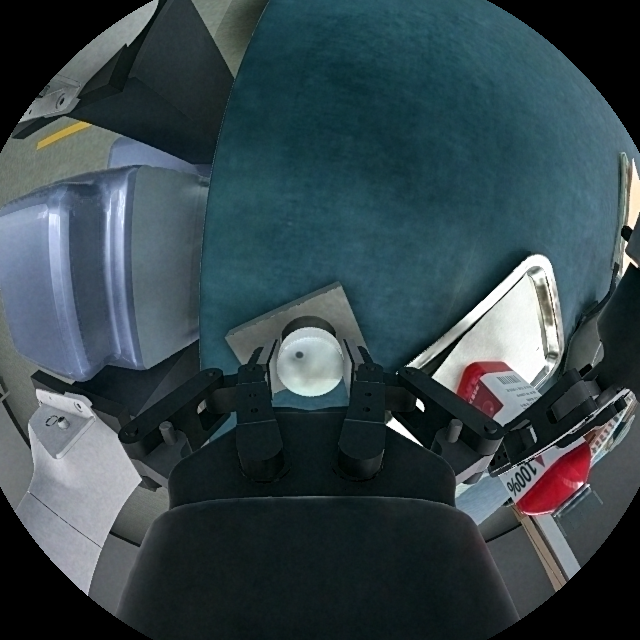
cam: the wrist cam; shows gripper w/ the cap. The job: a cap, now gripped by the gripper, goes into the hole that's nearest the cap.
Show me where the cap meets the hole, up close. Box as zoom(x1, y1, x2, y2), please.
zoom(230, 290, 360, 420)
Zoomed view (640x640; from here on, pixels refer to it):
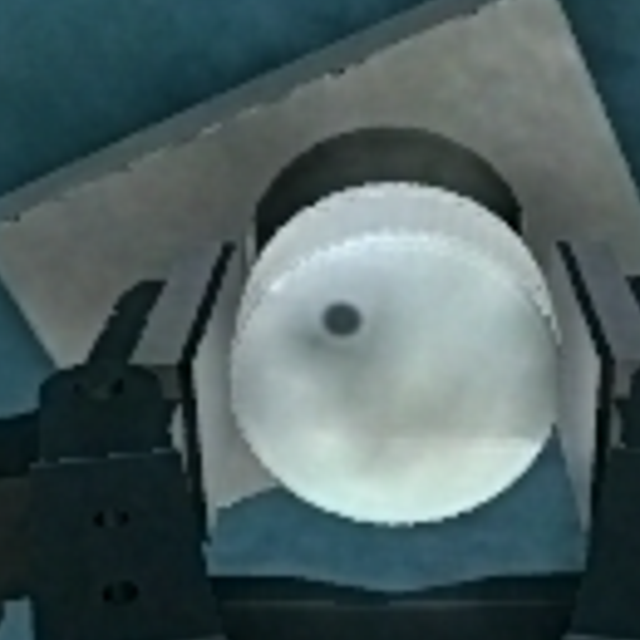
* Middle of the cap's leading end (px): (395, 326)
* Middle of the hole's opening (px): (388, 258)
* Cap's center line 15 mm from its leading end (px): (397, 380)
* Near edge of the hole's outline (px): (383, 125)
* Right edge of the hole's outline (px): (529, 252)
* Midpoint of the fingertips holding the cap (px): (396, 328)
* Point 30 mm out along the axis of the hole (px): (392, 366)
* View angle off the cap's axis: 26 deg
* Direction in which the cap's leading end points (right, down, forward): [-0.05, -0.30, 0.95]
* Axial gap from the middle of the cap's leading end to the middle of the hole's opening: 20.7 mm
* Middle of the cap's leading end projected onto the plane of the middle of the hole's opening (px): (392, 256)
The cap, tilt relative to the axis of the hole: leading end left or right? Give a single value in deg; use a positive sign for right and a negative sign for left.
0
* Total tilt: 5 deg
